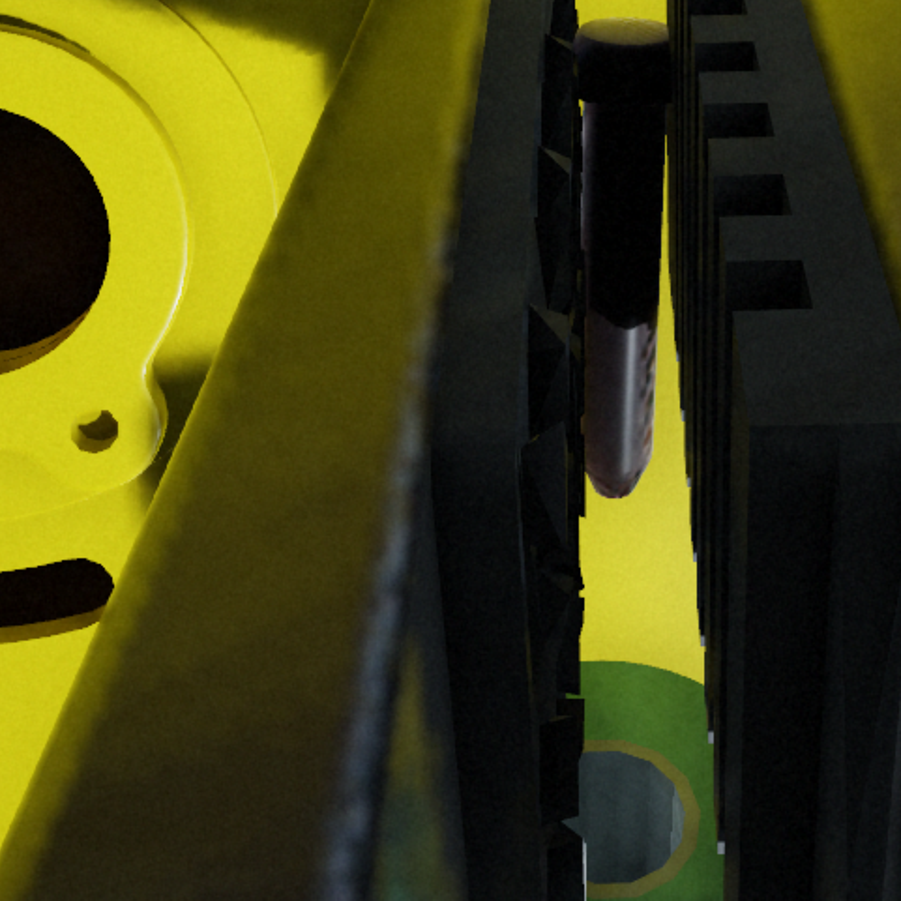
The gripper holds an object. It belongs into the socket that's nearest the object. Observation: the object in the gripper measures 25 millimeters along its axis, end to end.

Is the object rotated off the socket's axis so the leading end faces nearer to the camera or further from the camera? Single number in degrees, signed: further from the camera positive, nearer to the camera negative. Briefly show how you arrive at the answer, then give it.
If it were straight, the object would be seen about 52° from end-on
It's seen about 58° from end-on
Its back end leans 58 - 52 = 6° further from the camera, so its leading end points nearer to the camera
Answer: -6
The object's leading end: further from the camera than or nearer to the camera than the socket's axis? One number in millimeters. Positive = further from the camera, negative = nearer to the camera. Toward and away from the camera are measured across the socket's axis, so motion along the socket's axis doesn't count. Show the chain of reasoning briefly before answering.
Leading end at [613, 487], socket at [608, 813]
Gap along the axis ≈ 14.2 mm
Pushed straight in, it lands at [606, 706]
Its miss has a component of 107.2 px further from the camera
Scale that way ≈ 16.09 px/mm
Offset = 107.2 / 16.09 = 6.7 mm
Answer: 6.7
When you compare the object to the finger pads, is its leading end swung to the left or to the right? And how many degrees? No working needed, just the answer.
3° left
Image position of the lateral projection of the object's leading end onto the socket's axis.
[616, 581]
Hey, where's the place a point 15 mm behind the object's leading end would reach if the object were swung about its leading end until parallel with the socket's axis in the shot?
[621, 227]
